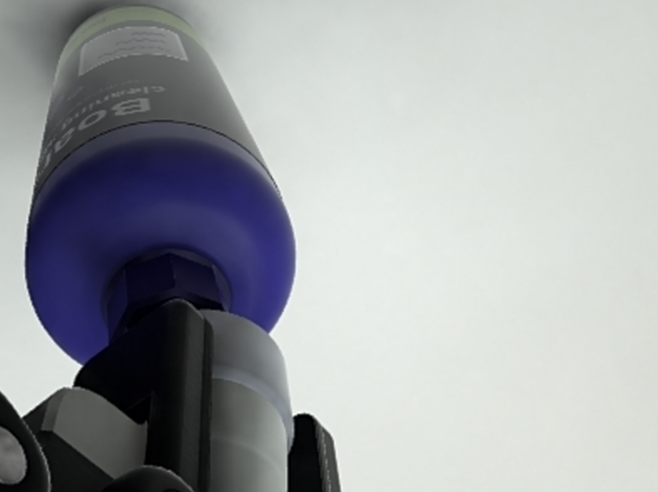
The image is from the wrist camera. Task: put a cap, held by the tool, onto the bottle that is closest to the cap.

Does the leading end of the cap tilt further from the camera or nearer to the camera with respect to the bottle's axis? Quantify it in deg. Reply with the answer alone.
1° further
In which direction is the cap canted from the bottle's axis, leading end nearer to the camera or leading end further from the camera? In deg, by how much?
1° further
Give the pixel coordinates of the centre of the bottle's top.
x=173, y=342
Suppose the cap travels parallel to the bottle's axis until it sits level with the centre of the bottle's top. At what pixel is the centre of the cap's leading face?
x=202, y=361
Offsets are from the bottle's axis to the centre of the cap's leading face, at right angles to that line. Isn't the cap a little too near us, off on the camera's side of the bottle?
No
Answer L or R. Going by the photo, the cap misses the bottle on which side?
R
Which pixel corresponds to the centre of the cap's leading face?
x=205, y=376
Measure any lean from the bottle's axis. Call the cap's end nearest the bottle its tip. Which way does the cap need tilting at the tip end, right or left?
Left
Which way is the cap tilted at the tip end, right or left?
Right
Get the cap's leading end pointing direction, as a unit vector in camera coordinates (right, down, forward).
[-0.02, -0.59, 0.80]
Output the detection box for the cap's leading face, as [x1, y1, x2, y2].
[125, 307, 286, 437]
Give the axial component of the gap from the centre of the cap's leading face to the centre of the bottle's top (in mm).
4
